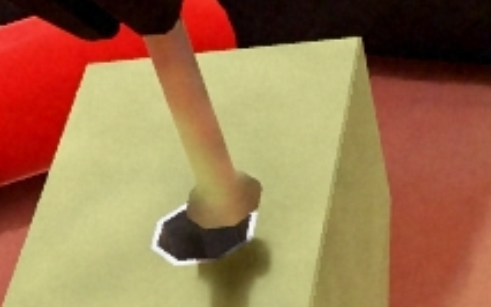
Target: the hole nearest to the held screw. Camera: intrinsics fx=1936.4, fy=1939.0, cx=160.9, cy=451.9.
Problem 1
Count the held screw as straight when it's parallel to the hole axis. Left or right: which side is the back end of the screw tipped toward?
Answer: Left
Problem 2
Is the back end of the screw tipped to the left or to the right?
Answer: left
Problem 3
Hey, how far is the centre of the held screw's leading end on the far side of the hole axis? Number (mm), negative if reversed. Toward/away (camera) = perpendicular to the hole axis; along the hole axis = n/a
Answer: -2.2
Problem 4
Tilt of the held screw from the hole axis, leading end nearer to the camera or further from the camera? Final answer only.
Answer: further
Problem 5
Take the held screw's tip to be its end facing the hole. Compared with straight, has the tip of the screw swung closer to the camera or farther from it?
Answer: farther
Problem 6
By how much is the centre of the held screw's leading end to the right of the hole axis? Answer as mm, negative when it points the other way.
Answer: 2.8
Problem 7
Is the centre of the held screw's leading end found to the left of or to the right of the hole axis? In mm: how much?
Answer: right, 2.8 mm
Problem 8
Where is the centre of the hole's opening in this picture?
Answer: (204, 230)
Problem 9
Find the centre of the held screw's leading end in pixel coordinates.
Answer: (227, 209)
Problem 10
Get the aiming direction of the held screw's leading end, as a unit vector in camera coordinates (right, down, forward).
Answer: [0.29, 0.67, 0.69]
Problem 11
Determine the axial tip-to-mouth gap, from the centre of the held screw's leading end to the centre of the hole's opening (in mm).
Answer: 3.4 mm
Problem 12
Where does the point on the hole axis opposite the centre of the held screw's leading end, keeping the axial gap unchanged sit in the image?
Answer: (197, 204)
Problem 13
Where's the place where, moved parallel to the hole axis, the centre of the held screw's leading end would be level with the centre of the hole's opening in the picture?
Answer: (234, 235)
